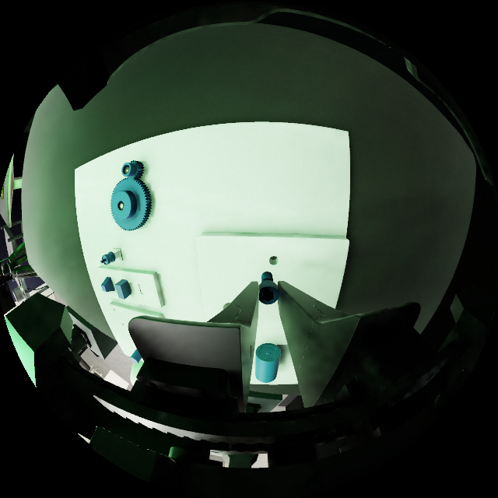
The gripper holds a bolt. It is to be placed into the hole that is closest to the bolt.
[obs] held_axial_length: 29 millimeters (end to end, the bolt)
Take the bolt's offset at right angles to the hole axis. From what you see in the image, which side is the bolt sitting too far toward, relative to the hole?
The left

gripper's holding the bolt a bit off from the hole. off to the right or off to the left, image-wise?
to the left

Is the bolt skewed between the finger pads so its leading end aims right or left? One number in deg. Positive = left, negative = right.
-4

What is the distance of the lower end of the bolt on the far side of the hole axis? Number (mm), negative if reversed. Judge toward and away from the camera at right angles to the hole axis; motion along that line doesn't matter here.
-3

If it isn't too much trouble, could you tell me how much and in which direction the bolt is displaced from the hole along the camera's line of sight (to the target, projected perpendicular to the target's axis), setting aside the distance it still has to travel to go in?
3 mm toward the camera

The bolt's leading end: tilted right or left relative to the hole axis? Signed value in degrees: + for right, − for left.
-1

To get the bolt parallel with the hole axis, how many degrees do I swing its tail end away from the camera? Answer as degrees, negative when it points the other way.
1
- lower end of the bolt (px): (266, 276)
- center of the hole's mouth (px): (273, 260)
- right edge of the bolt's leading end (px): (272, 275)
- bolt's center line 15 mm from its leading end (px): (267, 285)
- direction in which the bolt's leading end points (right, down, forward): [0.07, -0.28, 0.96]

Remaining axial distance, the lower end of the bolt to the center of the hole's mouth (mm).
Hard to tell from this far: probably 34 to 52 mm. A closer look would settle it.
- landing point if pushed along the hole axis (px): (266, 258)
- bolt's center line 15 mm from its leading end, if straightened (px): (267, 286)
